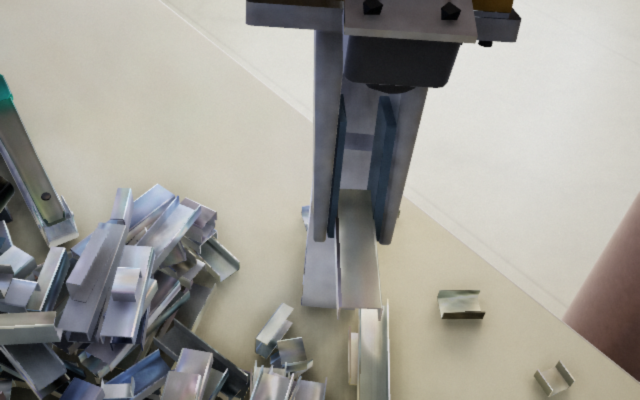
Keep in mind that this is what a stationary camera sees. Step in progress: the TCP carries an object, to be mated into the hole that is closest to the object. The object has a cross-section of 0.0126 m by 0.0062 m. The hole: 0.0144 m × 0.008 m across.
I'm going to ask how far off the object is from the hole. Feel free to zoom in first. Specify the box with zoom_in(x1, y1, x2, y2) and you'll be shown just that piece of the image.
zoom_in(150, 100, 430, 380)
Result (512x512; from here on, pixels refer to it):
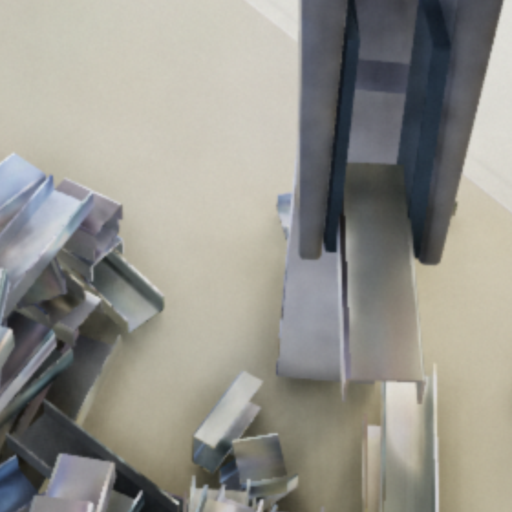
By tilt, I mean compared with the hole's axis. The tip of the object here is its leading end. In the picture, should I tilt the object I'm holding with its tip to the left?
No
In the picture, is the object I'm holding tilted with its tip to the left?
Yes
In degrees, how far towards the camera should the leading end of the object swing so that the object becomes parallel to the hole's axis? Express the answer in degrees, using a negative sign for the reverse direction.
3.2
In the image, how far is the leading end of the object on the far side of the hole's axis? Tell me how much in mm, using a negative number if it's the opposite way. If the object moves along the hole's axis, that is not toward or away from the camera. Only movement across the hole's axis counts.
4
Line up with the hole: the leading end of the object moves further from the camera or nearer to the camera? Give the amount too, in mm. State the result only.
4 mm nearer
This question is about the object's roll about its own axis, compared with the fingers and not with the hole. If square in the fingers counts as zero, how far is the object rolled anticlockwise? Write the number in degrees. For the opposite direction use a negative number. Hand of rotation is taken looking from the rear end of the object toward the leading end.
0.8
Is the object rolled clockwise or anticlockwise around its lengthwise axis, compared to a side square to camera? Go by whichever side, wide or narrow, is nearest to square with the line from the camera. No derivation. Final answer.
Clockwise
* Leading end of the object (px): [370, 175]
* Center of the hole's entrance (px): [375, 76]
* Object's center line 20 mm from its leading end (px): [375, 255]
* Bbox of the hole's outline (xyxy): [336, 57, 415, 94]
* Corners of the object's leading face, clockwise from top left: [337, 161], [406, 164], [402, 188], [334, 185]
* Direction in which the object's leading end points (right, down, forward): [-0.01, -0.70, 0.72]
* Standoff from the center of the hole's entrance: 23 mm
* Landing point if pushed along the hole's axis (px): [372, 90]
